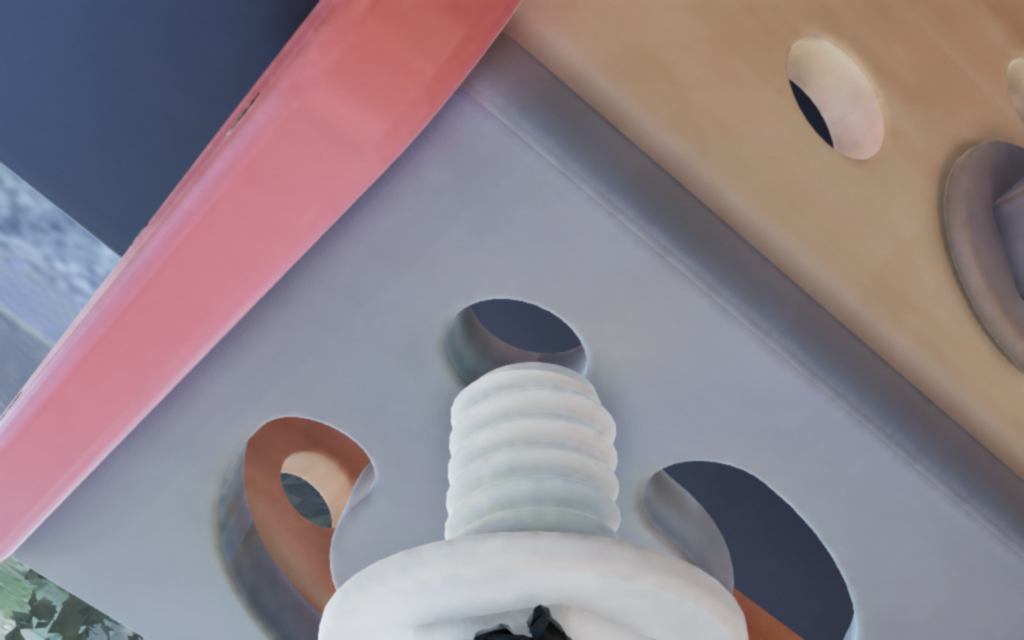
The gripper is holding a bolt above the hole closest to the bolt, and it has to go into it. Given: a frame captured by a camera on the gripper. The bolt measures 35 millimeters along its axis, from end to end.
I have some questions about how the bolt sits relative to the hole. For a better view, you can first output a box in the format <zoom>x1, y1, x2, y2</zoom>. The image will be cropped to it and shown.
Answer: <zoom>220, 0, 840, 620</zoom>
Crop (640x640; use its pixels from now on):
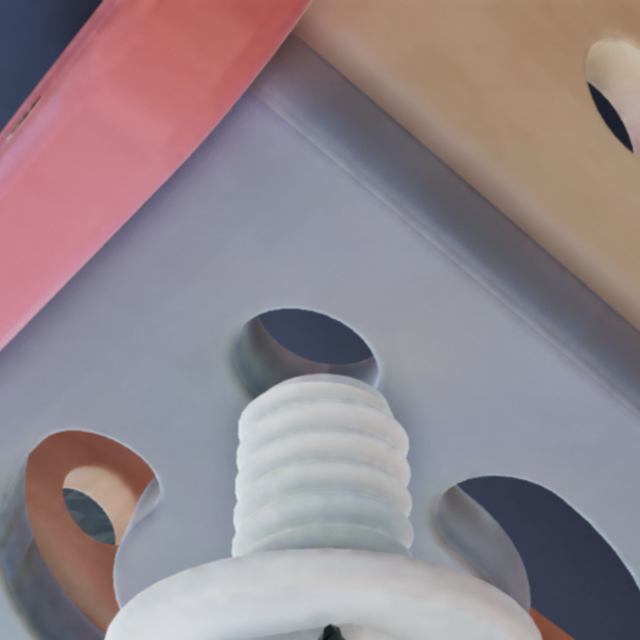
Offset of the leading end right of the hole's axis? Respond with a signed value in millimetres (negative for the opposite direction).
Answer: 2.6
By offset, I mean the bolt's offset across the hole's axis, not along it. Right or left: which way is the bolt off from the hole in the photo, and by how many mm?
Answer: Right, 2.6 mm
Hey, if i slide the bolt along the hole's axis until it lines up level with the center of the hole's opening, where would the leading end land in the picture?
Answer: (352, 308)
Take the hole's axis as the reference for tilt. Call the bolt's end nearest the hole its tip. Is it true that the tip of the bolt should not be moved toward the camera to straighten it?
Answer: Yes
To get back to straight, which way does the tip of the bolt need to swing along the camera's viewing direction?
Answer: Away from the camera
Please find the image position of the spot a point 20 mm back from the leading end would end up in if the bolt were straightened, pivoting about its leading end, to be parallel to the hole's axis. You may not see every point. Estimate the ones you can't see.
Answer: (258, 592)
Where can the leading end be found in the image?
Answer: (318, 412)
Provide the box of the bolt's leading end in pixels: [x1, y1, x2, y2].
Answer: [242, 366, 393, 454]
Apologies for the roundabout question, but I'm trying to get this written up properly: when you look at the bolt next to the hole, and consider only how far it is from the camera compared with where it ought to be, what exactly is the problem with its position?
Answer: It's too close to the camera
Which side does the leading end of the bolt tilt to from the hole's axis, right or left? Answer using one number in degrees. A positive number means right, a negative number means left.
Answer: -15
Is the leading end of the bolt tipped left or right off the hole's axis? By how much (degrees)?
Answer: Left, 15 deg
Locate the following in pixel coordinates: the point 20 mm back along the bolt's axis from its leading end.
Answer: (317, 616)
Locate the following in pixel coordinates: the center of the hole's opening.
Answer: (304, 368)
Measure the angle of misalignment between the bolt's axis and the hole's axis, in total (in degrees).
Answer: 15 deg
